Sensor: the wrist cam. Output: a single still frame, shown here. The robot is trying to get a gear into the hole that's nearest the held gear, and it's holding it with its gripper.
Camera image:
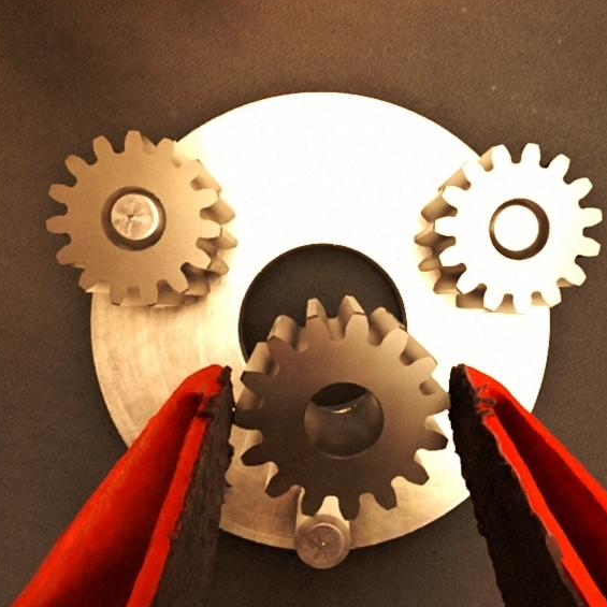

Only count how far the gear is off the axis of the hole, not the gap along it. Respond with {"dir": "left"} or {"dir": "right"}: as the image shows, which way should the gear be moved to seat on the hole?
{"dir": "left"}
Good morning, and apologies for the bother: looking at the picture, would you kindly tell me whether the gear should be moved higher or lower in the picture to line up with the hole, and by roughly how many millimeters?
Higher, by 11.7 mm
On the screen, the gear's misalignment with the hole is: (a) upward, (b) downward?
(b) downward
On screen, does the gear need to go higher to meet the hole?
Yes
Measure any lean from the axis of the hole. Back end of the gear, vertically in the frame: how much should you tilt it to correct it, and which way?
7.5°, up
